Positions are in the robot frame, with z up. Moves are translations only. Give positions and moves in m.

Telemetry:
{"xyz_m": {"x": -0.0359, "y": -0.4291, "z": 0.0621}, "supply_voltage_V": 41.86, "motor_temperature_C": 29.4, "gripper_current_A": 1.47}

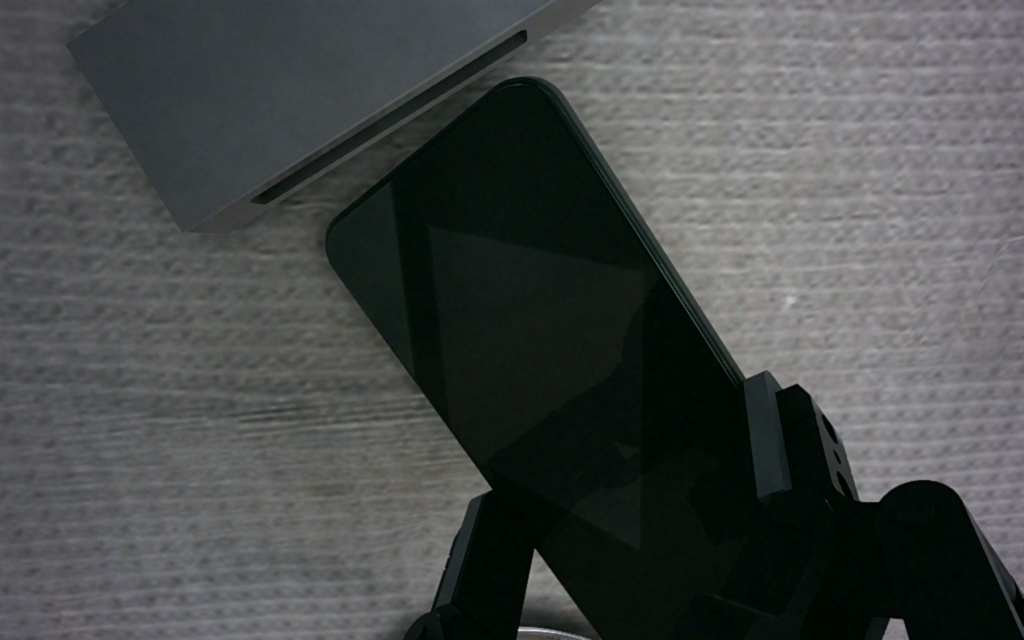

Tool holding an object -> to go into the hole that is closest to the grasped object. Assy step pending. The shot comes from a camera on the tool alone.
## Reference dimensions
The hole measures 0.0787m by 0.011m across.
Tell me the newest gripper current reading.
1.47 A
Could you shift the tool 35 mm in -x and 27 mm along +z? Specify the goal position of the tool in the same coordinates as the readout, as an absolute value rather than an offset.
{"x": -0.0709, "y": -0.4291, "z": 0.0891}
